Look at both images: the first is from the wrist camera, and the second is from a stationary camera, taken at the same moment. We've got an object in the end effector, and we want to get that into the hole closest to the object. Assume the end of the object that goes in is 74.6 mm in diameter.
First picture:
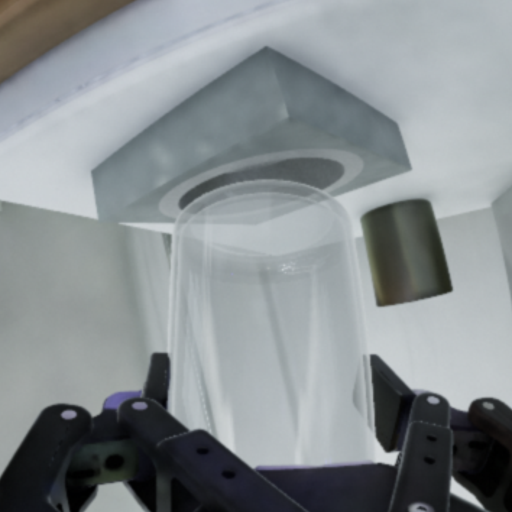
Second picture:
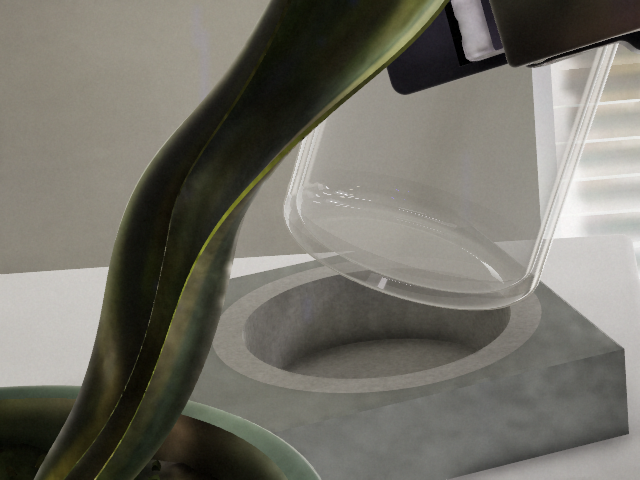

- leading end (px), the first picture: [261, 225]
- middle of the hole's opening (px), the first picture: [262, 190]
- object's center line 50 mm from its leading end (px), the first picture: [267, 342]
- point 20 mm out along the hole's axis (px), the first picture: [272, 233]
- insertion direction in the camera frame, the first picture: [-0.19, -0.98, 0.07]
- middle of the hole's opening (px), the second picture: [375, 320]
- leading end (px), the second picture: [405, 260]
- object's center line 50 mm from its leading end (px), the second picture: [456, 94]
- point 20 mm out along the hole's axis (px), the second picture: [369, 255]
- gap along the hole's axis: 17.2 mm
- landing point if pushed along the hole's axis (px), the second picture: [410, 316]
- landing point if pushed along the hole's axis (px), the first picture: [253, 186]

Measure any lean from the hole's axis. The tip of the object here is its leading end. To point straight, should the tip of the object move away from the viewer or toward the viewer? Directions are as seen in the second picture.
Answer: away

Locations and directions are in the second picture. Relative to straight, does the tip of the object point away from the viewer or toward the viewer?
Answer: toward

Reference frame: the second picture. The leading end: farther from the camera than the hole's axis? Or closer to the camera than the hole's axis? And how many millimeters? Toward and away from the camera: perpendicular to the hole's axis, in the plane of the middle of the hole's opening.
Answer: farther, 0.7 mm

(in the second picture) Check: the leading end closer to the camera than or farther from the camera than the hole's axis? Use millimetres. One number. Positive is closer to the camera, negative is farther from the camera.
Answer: -0.7

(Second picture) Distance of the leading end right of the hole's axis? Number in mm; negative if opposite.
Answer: +9.8

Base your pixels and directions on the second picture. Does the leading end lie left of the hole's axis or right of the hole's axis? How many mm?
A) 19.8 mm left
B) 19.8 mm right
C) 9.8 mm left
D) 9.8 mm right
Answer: D

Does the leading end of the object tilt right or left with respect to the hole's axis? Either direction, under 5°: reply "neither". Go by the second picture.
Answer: left

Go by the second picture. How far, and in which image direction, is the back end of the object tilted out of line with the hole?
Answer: 21° to the right
